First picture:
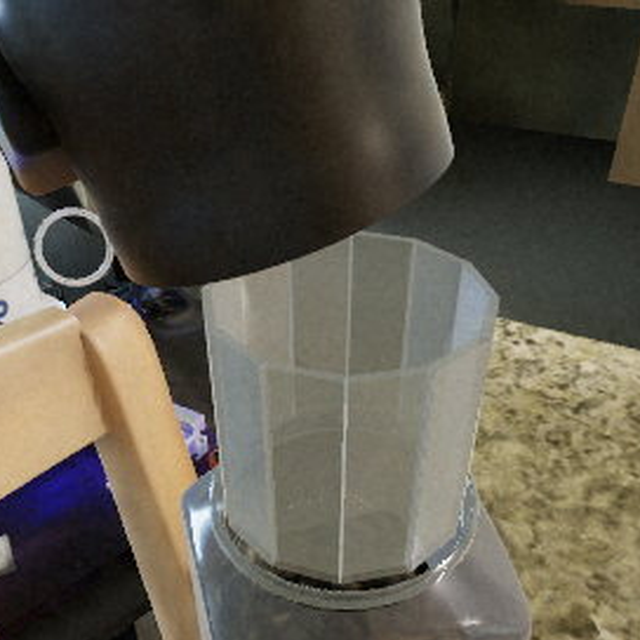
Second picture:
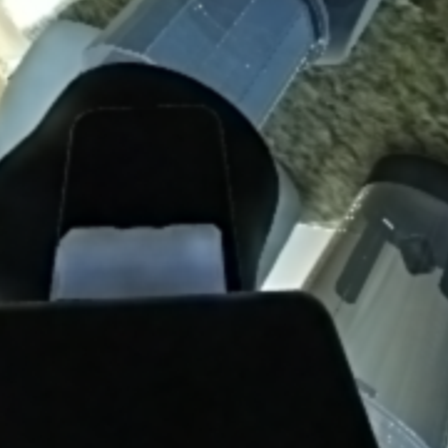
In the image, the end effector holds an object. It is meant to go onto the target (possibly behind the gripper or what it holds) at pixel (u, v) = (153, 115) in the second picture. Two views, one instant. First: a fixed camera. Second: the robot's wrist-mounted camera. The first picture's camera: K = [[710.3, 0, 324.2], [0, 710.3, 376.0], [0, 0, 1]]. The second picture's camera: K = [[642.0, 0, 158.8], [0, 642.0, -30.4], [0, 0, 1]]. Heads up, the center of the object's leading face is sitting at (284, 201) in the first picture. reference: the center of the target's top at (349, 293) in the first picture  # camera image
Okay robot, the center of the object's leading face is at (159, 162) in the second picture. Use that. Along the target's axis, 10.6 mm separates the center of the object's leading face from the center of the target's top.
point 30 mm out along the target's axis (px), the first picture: (357, 58)
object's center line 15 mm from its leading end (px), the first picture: (242, 89)
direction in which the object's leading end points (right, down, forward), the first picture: [0.33, 0.81, 0.49]
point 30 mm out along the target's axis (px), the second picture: (61, 231)
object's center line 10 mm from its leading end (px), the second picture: (139, 201)
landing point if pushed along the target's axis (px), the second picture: (189, 122)
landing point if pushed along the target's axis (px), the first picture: (286, 271)
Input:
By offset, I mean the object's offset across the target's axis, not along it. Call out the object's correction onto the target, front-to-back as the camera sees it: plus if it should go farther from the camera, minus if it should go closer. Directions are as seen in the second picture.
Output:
+8.6 mm
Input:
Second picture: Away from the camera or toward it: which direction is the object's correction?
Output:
Away from the camera.
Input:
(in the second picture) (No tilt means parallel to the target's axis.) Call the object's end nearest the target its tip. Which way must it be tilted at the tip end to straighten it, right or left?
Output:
right
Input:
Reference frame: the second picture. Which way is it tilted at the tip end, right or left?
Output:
left
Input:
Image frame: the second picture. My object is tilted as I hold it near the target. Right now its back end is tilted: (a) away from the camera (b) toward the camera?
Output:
b
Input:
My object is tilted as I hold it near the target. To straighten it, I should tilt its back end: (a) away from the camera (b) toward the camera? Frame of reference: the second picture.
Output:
a
